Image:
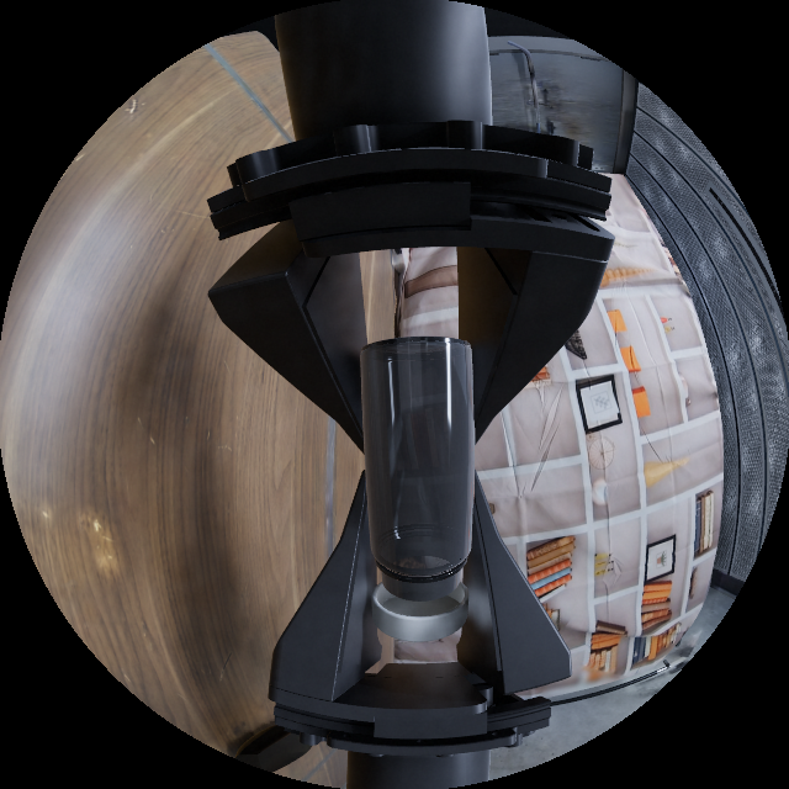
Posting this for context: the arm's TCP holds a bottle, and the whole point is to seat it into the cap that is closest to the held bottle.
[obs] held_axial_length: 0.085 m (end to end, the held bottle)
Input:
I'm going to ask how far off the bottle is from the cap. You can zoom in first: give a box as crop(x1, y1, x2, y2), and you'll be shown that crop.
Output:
crop(220, 290, 610, 680)
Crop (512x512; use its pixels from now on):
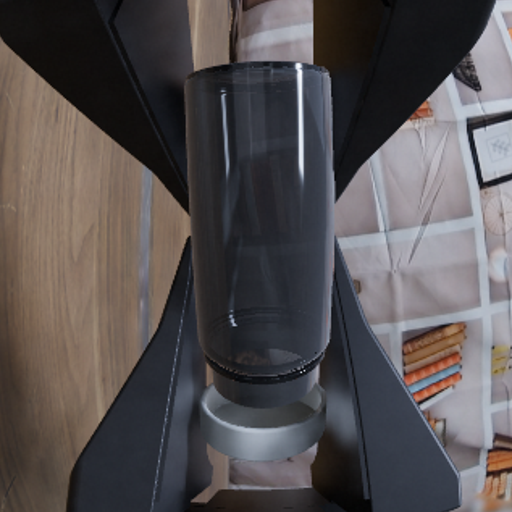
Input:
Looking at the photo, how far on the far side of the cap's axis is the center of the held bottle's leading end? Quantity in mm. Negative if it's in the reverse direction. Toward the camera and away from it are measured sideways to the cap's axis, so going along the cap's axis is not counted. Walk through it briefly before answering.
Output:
Leading end at (264, 375), cap at (263, 396)
Gap along the axis ≈ 3.7 mm
Pushed straight in, it lands at (264, 385)
Its miss has a component of 10.6 px away from the camera
Scale that way ≈ 1.6 px/mm
Offset = 10.6 / 1.6 = 6.6 mm
Answer: +6.6
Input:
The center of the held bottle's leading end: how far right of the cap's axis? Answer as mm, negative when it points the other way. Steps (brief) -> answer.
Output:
Leading end at (264, 375), cap at (263, 396)
Gap along the axis ≈ 3.7 mm
Pushed straight in, it lands at (264, 385)
Its miss has a component of 1.3 px right
Scale that way ≈ 3.49 px/mm
Offset = 1.3 / 3.49 = 0.4 mm
Answer: +0.4
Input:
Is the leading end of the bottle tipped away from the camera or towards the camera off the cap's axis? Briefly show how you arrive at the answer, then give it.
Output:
If it were straight, the bottle would be seen about 63° from end-on
It's seen about 52° from end-on
Its rear end leans 63 - 52 = 11° towards the camera, so its leading end points away from the camera
Answer: Away
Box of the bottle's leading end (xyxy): [212, 348, 315, 408]
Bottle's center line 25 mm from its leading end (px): (264, 303)
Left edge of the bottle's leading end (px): (212, 375)
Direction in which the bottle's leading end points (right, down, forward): [0.04, 1.00, 0.00]
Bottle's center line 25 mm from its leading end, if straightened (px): (263, 298)
